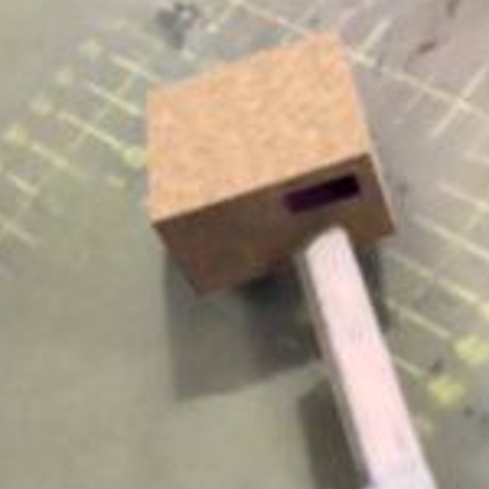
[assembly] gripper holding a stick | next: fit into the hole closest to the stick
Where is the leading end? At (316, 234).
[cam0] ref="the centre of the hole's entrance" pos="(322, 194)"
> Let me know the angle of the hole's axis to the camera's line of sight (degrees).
40.9

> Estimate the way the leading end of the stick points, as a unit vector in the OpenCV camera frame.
[-0.27, -0.77, 0.58]

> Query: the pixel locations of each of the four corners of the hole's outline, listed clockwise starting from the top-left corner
(283, 196), (353, 173), (360, 192), (292, 214)

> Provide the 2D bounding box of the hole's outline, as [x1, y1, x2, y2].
[283, 173, 360, 214]

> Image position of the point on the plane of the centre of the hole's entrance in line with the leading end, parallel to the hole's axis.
(313, 215)

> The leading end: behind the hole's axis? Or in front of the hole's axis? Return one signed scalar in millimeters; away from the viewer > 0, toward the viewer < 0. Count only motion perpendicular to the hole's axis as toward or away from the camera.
5

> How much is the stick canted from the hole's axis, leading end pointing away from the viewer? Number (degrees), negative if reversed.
-4.3

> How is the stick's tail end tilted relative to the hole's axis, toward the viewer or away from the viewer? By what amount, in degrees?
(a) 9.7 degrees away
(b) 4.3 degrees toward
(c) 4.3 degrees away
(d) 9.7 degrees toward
c

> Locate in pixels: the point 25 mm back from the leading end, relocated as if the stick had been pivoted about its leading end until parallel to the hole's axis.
(335, 331)

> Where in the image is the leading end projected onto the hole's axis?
(326, 212)

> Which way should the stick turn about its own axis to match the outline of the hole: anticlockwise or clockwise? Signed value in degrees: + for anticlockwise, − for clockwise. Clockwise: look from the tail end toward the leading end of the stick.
-14.0

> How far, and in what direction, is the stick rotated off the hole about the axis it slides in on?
14.0 degrees counterclockwise

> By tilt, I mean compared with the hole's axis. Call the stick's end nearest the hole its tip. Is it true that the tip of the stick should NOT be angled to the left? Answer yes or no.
yes

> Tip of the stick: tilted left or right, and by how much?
Left by 4.9°

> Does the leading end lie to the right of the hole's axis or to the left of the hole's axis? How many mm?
3 mm left

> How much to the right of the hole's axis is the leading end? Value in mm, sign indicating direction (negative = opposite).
-3
